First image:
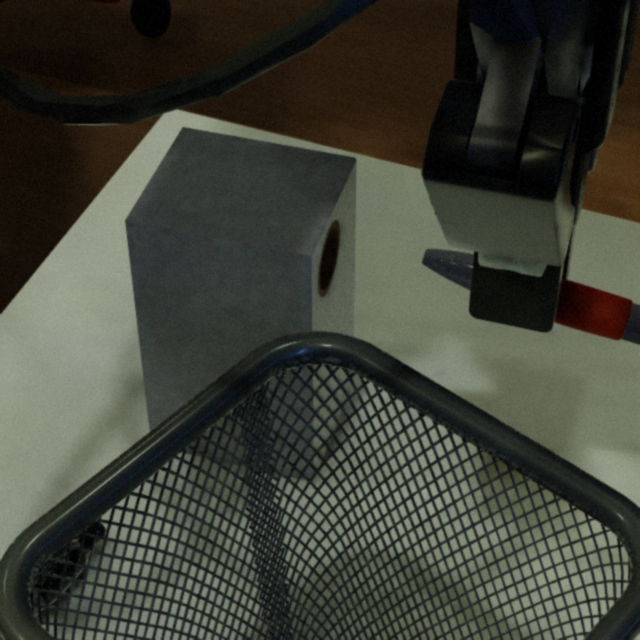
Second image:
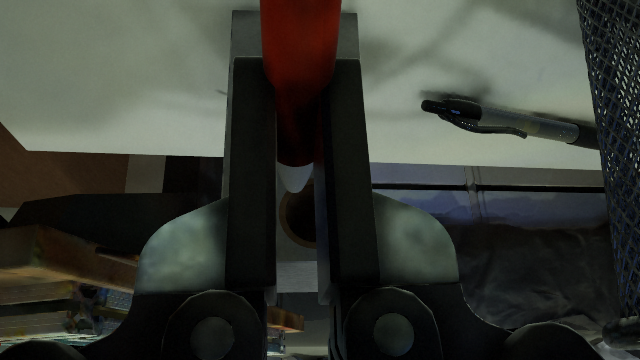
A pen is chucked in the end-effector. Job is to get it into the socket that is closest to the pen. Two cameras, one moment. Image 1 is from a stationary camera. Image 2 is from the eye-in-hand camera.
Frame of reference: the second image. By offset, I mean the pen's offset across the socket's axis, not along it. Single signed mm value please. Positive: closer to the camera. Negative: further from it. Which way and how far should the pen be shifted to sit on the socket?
-2.3
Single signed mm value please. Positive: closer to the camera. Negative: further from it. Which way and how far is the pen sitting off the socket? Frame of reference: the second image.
2.3
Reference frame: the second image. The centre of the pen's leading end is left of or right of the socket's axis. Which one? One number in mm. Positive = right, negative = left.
-6.1
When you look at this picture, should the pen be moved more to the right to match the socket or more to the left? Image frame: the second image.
right
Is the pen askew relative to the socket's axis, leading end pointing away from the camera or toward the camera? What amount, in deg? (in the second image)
9 deg toward
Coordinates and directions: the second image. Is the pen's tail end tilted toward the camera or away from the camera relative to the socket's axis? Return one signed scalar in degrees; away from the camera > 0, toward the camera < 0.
9
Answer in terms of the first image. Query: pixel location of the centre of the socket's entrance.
(329, 258)
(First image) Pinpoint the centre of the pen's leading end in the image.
(424, 256)
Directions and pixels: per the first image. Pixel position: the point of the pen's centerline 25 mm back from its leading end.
(516, 285)
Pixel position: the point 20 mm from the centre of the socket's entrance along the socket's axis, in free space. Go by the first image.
(403, 273)
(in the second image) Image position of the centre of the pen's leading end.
(294, 185)
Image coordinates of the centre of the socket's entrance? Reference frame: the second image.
(315, 212)
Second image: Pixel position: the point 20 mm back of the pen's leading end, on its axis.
(295, 132)
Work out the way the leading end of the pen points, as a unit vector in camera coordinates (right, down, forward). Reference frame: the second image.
[-0.06, 0.52, 0.85]
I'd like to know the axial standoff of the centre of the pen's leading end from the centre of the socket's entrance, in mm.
23.8
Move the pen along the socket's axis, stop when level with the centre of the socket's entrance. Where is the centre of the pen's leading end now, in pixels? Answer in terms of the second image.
(293, 218)
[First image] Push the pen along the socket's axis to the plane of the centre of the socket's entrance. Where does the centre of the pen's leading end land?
(336, 239)
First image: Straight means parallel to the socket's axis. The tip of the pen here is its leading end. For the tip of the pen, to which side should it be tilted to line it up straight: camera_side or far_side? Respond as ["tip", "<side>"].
["tip", "far_side"]
